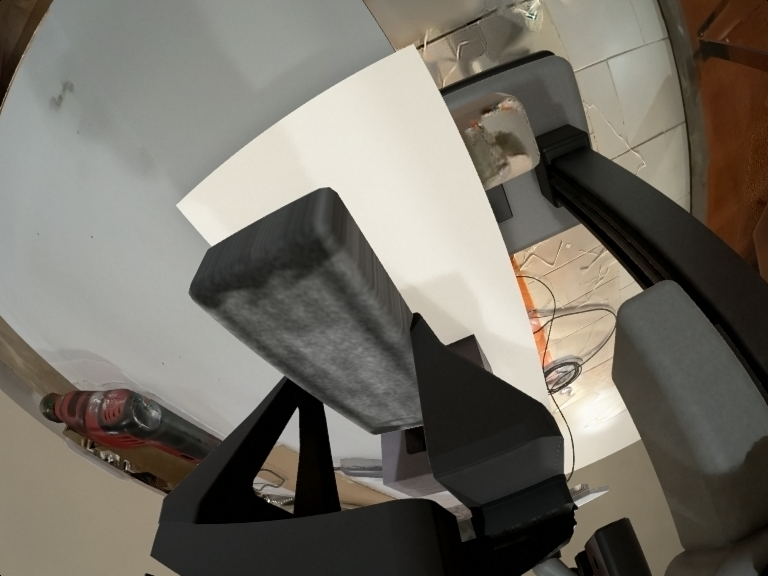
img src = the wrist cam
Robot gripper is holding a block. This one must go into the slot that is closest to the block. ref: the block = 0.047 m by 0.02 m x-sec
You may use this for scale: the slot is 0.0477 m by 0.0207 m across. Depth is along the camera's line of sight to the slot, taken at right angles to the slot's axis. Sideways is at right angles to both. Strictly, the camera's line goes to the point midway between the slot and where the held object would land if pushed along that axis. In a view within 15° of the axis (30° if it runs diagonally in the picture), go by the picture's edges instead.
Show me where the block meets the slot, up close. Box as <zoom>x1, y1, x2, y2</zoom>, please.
<zoom>170, 140, 580, 550</zoom>
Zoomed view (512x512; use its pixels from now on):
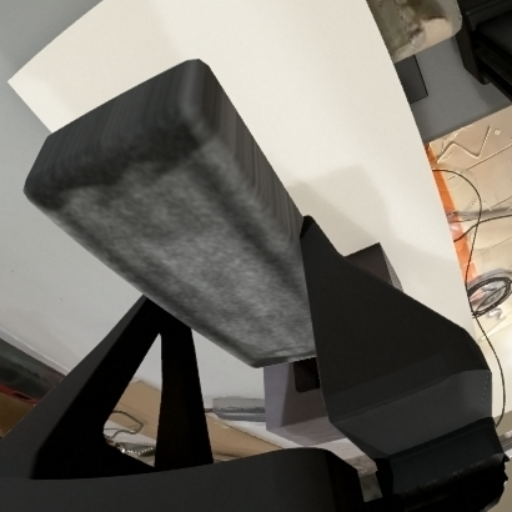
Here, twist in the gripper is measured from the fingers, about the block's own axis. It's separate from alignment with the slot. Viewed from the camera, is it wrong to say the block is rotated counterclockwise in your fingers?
Yes
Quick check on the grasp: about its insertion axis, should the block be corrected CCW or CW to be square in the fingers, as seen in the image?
CCW
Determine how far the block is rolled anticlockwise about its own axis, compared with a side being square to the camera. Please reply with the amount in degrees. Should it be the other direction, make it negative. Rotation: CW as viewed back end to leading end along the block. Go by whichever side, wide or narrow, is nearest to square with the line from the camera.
-36
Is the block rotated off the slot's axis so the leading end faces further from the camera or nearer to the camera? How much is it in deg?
further, 8°
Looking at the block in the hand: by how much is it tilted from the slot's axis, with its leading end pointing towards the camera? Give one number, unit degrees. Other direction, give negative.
-8
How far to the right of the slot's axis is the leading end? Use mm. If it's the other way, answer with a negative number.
-3
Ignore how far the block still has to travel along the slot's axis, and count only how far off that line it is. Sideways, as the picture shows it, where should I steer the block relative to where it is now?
Further right
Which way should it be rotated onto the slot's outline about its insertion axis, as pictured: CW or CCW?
CCW
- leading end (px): [304, 337]
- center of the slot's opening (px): [340, 361]
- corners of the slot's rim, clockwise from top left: [292, 356], [383, 325], [393, 364], [296, 394]
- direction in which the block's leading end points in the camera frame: [0.41, 0.62, 0.66]
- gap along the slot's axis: 35 mm
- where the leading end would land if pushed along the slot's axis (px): [336, 366]
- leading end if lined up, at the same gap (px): [308, 331]
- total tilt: 8°
